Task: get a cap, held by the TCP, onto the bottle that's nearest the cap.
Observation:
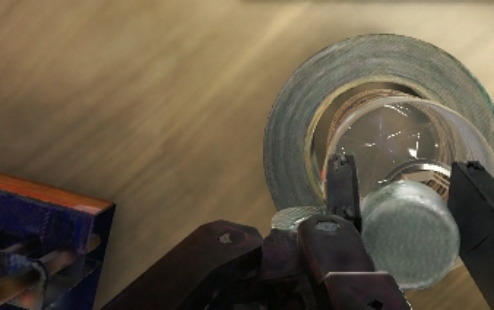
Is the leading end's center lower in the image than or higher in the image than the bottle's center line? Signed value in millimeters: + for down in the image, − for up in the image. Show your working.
Leading end at (402, 225), bottle at (426, 211)
Gap along the axis ≈ 14.8 mm
Pushed straight on, it lands at (397, 212)
Its miss has a component of 1.8 px down in the image
Scale that way ≈ 3.51 px/mm
Offset = 1.8 / 3.51 = 0.5 mm
Final answer: 0.5
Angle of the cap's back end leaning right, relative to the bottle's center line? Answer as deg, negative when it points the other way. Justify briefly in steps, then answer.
Leading end at (402, 225)
10 mm back along its center line: (409, 246)
If it were straight, that would be at (405, 236)
The difference has a component of 3.9 px right
At about 4.08 px/mm, that's 3.9 / 4.08 = 1.0 mm
Its back end leans asin(1.0 / 10) = 6° that way, so its leading end points left
Final answer: 6
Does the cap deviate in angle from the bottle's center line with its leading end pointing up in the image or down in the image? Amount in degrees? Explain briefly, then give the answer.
Leading end at (402, 225)
10 mm back along its center line: (409, 246)
If it were straight, that would be at (405, 236)
The difference has a component of 11.2 px down in the image
At about 4.07 px/mm, that's 11.2 / 4.07 = 2.8 mm
Its back end leans asin(2.8 / 10) = 16° that way, so its leading end points up in the image
Final answer: Up, 16 degrees
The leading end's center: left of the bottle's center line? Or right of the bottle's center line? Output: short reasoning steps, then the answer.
Leading end at (402, 225), bottle at (426, 211)
Gap along the axis ≈ 14.8 mm
Pushed straight on, it lands at (397, 212)
Its miss has a component of 28.9 px left
Scale that way ≈ 3.53 px/mm
Offset = 28.9 / 3.53 = 8.2 mm
Final answer: Left
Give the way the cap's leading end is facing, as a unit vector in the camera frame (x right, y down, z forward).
[-0.02, -0.25, 0.97]
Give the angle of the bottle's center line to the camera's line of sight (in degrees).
15 degrees
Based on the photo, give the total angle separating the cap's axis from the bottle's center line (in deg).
17 degrees
